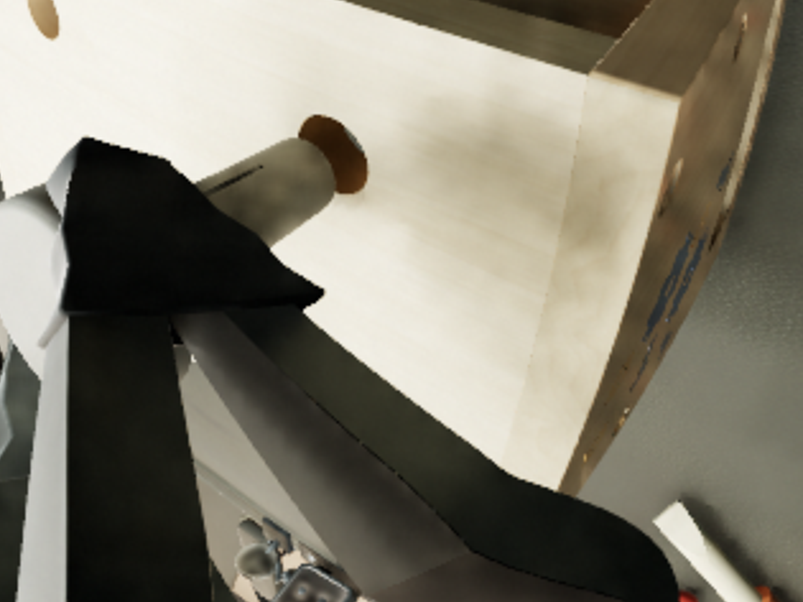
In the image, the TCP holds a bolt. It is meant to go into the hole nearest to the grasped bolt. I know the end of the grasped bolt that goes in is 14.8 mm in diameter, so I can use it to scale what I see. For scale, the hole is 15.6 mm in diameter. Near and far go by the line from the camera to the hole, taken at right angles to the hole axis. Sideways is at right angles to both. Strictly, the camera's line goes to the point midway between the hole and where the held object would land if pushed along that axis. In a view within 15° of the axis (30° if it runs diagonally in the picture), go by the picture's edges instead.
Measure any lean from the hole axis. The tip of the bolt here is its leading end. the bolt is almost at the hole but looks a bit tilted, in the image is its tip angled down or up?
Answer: its tip is angled down.
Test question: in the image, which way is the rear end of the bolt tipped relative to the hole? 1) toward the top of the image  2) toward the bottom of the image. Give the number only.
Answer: 1
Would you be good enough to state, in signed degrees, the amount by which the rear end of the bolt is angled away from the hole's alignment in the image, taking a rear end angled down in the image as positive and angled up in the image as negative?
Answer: -3°
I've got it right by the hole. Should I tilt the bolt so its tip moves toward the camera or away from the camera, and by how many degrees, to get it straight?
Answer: Tip toward the camera, 10°
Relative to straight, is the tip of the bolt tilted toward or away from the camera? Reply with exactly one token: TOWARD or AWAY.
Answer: AWAY
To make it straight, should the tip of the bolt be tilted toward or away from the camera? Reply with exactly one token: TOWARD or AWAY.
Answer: TOWARD
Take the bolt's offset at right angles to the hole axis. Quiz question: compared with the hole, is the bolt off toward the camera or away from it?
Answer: Away from it
